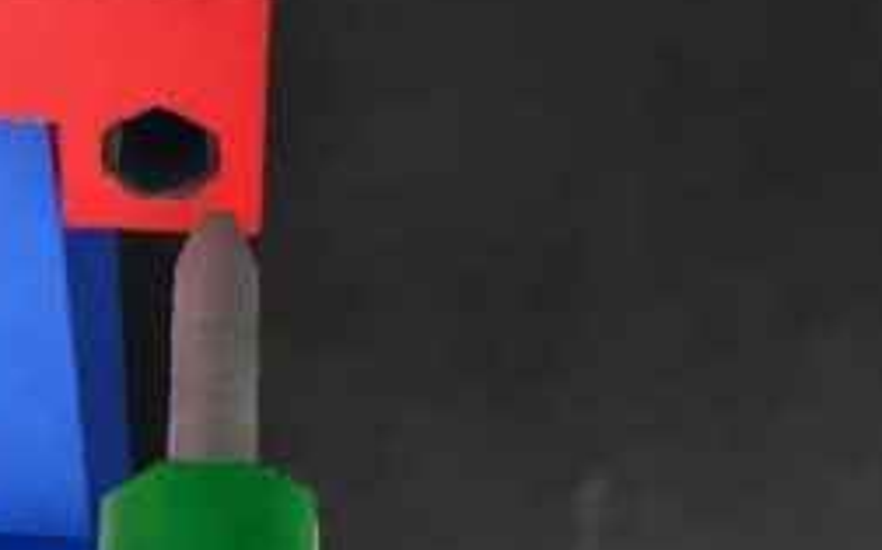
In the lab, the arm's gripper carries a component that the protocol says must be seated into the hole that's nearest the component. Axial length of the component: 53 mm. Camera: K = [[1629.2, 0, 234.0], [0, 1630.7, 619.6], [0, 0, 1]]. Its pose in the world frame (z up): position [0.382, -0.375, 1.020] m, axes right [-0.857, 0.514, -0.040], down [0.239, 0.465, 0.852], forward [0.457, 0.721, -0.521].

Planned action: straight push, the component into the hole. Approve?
Not yet. Tilt the component's back end 2 degrees left and 7 degrees closer to the camera, pivoting on its leading end. Move the component 4.7 mm left and 3.1 mm farther from the camera. Then guide it straight in.
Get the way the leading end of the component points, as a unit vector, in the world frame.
[-0.04, -0.12, -0.99]
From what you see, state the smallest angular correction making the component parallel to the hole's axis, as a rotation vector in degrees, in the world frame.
[7, -2, 0]
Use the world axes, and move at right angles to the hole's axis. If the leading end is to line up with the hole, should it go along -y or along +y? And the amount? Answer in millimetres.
0.2 mm -y
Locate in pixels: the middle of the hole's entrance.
(160, 158)
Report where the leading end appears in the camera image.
(217, 217)
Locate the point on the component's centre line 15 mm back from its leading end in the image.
(213, 390)
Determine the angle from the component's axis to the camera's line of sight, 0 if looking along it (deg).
52
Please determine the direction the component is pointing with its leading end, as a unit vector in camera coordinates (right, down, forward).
[0.01, -0.91, 0.41]
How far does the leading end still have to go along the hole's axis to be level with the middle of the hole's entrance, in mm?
8.9 mm
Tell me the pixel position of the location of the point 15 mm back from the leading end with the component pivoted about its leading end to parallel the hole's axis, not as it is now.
(207, 374)
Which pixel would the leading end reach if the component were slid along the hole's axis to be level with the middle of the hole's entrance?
(222, 133)
